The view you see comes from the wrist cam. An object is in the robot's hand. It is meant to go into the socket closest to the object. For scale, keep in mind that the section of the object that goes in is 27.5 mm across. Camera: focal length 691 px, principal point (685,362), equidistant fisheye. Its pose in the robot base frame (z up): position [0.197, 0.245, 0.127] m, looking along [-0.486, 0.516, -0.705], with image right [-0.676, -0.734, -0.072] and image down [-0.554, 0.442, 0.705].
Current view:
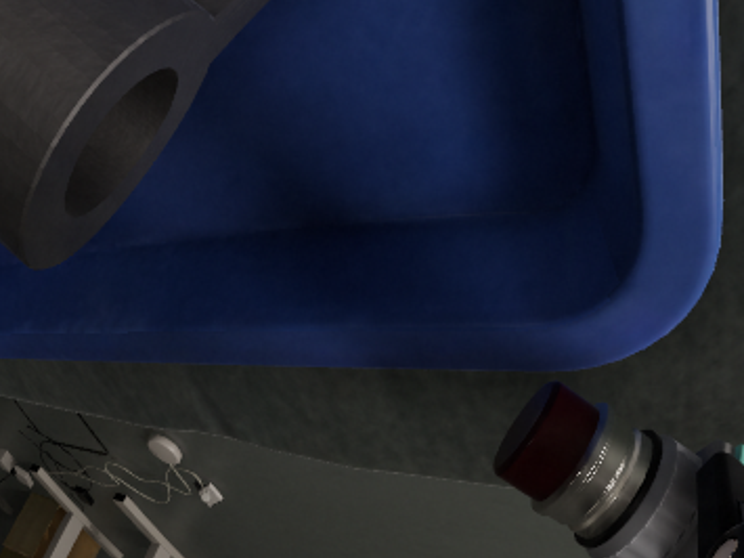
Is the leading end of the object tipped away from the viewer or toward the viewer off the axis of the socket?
away
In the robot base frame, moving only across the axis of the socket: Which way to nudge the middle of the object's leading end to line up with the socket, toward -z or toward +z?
+z
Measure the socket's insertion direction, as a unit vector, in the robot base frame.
[1.00, 0.00, 0.00]
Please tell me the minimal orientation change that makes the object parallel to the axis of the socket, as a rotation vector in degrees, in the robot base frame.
[0, -7, -8]
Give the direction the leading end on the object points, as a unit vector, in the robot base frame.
[0.98, 0.13, -0.13]
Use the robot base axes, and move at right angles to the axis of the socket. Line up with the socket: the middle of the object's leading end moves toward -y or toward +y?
+y
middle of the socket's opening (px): (121,143)
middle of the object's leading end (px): (522,424)
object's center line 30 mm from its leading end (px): (648,508)
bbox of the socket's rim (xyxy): [64, 67, 178, 217]
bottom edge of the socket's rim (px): (71,217)
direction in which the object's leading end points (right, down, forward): [-0.75, -0.57, -0.32]
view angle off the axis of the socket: 70.9°
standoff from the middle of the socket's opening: 87.7 mm
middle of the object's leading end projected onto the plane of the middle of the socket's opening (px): (129,129)
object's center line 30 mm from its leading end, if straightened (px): (637,500)
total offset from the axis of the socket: 2.6 mm
